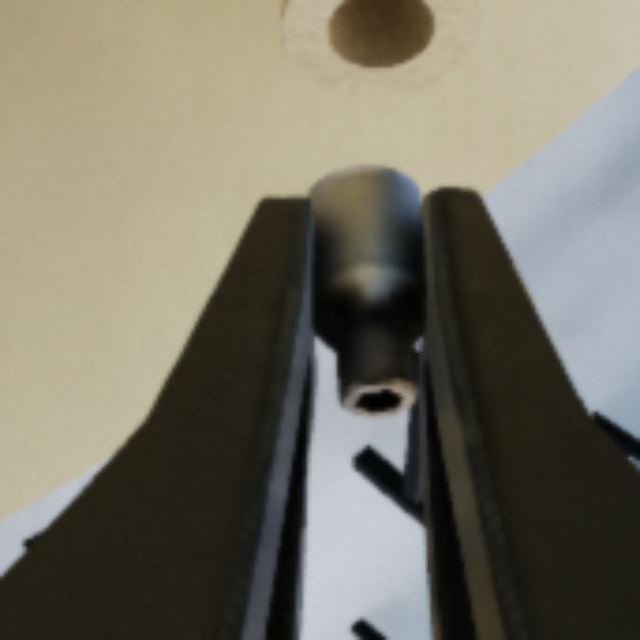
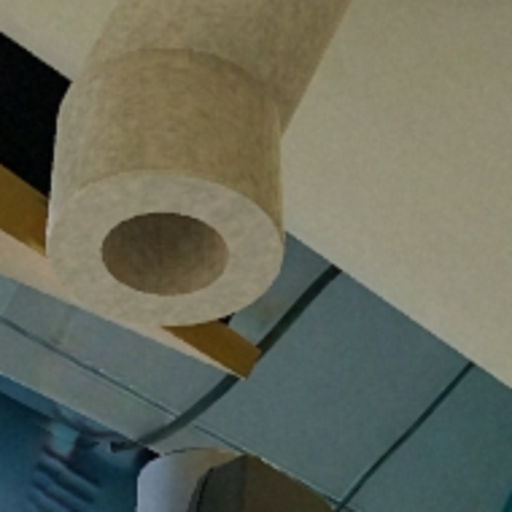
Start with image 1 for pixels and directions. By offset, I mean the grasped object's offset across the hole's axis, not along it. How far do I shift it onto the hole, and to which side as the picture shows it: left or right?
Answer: 3.8 mm to the right
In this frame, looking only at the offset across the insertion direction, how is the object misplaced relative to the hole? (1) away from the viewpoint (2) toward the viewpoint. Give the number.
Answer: 2
